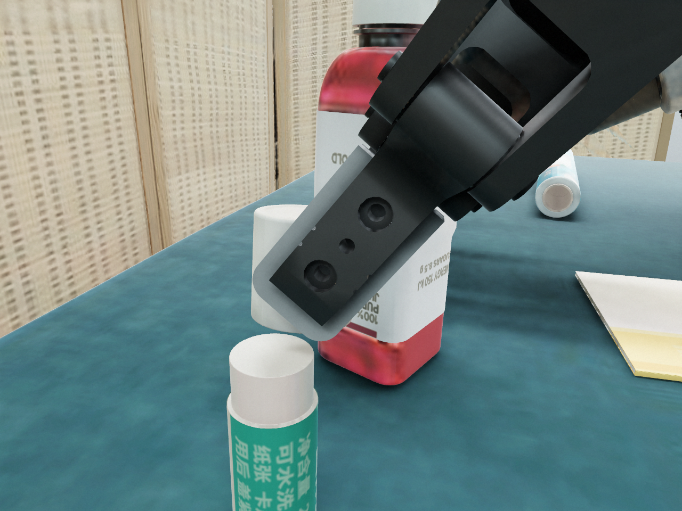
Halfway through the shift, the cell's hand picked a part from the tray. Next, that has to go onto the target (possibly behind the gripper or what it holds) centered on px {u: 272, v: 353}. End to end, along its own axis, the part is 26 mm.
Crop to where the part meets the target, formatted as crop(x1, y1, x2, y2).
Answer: crop(150, 210, 390, 450)
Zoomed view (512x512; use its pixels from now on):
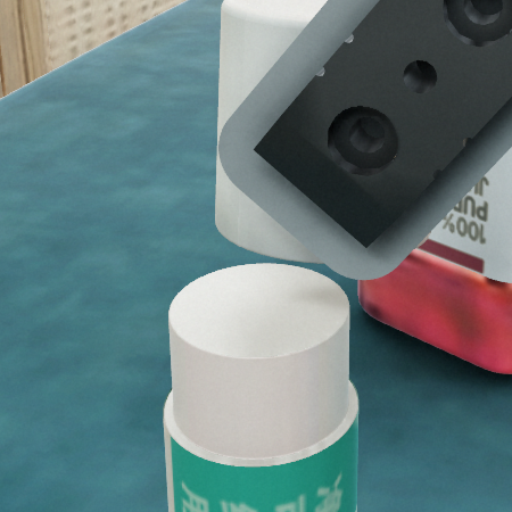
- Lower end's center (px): (324, 223)
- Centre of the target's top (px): (259, 305)
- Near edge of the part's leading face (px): (329, 264)
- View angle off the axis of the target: 59 degrees
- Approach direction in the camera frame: [-0.02, 0.94, 0.35]
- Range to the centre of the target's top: 13.6 cm
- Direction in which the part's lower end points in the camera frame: [-0.07, 0.97, 0.23]
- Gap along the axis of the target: 12.4 mm
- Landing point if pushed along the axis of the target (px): (324, 315)
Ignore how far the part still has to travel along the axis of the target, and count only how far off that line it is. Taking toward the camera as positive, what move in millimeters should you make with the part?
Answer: -2.7 mm
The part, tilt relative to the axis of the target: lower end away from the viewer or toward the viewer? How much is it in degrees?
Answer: 7 degrees toward
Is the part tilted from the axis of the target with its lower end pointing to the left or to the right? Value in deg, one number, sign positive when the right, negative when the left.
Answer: -3
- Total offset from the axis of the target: 8.2 mm
